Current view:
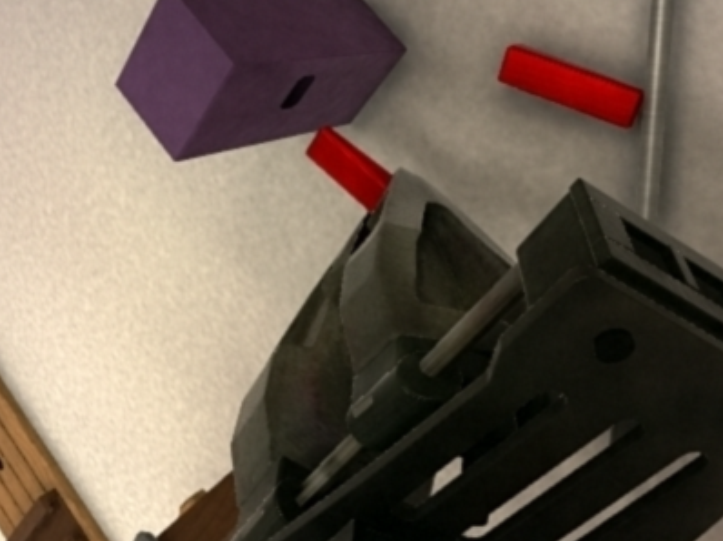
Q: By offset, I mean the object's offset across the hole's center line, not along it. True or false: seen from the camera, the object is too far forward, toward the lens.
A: False
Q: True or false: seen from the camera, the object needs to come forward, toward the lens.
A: True
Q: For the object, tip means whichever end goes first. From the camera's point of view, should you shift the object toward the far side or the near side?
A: The near side
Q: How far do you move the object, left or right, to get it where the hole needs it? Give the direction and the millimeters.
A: 4.9 mm right
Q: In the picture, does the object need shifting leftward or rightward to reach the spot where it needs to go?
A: It needs shifting rightward.
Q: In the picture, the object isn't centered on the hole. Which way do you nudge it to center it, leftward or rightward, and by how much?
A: Rightward, 4.9 mm
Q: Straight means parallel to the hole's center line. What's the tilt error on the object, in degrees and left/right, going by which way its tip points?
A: 11° left
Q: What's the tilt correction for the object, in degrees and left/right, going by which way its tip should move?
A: 11° right
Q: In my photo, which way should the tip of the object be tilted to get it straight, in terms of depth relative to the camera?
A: Away from the camera
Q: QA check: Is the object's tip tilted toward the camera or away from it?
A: The tip is tilted 9° toward the camera.
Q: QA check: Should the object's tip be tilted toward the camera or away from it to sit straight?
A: The tip should be tilted 9° away from the camera.
